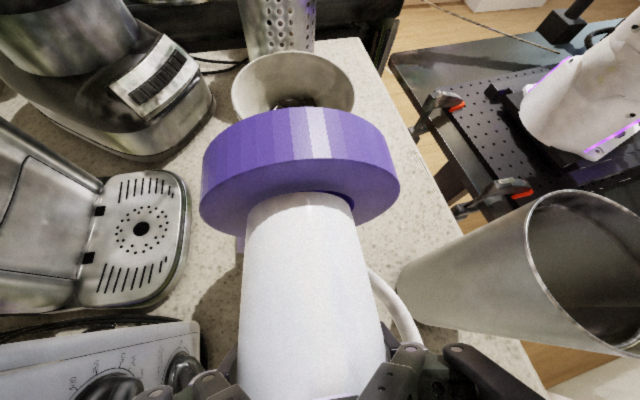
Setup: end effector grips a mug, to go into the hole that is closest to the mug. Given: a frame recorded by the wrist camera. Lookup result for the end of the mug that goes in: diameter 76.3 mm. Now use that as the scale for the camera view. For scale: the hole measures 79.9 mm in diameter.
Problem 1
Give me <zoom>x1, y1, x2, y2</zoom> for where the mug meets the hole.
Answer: <zoom>140, 80, 460, 400</zoom>
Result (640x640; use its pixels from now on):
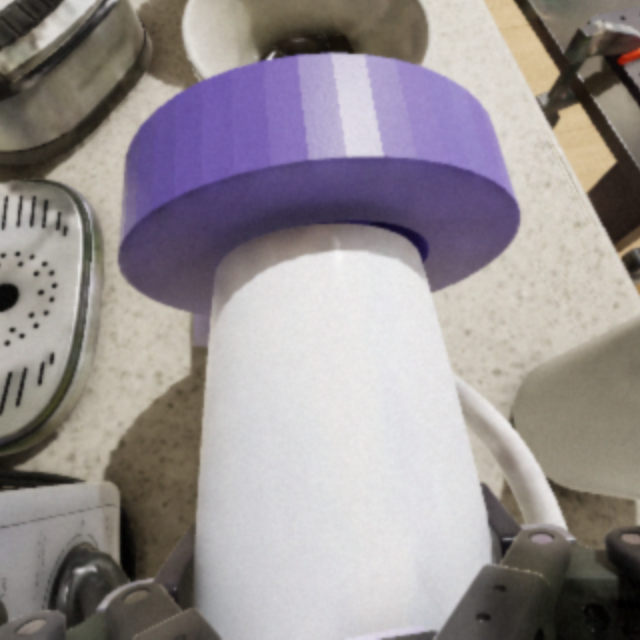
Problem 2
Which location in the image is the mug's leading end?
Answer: (319, 264)
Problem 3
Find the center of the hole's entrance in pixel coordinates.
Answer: (328, 267)
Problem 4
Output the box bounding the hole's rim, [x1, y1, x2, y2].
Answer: [224, 220, 429, 300]
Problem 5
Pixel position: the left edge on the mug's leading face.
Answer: (222, 274)
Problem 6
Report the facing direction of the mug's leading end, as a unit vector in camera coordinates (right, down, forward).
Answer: [-0.12, -0.91, 0.41]
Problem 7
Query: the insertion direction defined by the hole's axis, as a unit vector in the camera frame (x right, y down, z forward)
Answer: [-0.14, -0.90, 0.41]
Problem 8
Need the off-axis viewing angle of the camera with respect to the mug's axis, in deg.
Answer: 68°
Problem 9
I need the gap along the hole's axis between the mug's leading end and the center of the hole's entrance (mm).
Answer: 4.5 mm
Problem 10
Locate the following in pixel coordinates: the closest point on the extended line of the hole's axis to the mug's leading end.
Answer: (330, 278)
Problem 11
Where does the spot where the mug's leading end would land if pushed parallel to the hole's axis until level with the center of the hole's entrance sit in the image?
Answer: (318, 252)
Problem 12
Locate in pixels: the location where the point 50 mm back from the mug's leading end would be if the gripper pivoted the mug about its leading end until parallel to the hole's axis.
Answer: (335, 409)
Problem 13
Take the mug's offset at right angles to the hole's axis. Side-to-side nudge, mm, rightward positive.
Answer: 3.4 mm
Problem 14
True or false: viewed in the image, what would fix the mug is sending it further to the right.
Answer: True
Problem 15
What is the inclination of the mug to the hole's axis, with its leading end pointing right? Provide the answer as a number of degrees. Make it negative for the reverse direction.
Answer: 1
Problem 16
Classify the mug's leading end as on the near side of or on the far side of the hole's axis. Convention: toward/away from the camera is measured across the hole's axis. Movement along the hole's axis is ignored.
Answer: Near side
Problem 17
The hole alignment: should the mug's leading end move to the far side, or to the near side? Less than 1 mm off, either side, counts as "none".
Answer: Far side
